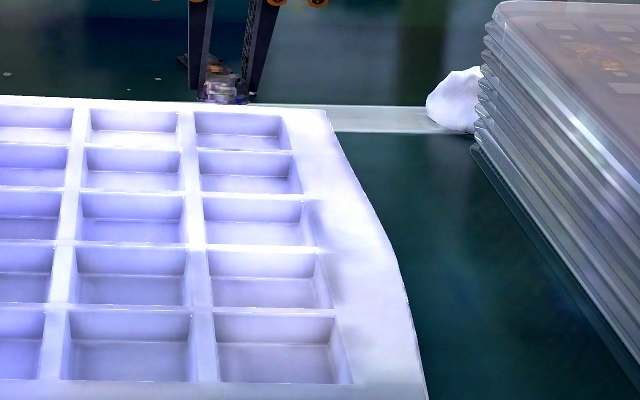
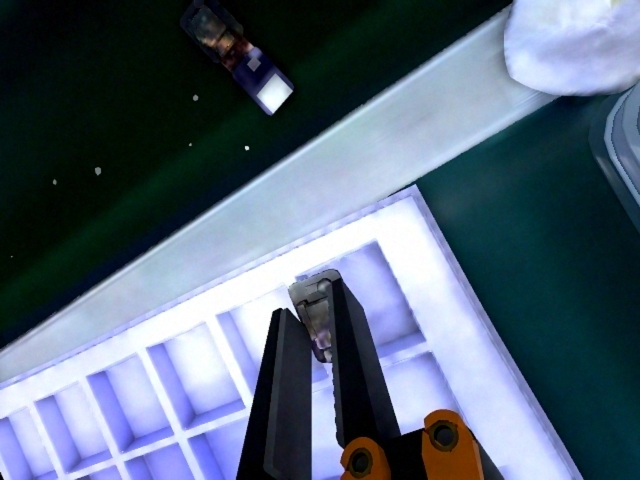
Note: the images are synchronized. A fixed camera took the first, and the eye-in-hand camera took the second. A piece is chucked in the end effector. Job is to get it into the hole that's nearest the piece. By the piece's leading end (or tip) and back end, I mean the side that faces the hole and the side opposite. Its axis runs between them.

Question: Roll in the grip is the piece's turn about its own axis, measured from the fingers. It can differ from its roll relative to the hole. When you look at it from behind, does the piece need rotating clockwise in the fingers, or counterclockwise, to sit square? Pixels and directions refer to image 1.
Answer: counterclockwise
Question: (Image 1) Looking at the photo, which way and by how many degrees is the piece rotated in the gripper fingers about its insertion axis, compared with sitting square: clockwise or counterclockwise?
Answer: clockwise, 5°
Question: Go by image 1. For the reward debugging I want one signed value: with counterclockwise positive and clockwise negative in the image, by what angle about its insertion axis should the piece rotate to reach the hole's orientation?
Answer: 4°
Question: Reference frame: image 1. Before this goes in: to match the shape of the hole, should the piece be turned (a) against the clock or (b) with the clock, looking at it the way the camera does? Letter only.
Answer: a
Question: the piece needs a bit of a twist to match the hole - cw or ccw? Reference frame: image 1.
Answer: ccw
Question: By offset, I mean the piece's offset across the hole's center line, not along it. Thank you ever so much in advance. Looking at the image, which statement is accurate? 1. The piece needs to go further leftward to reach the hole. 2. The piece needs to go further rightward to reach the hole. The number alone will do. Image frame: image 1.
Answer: 2
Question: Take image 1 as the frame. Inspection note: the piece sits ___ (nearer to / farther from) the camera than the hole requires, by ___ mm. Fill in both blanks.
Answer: Farther from, 4.6 mm
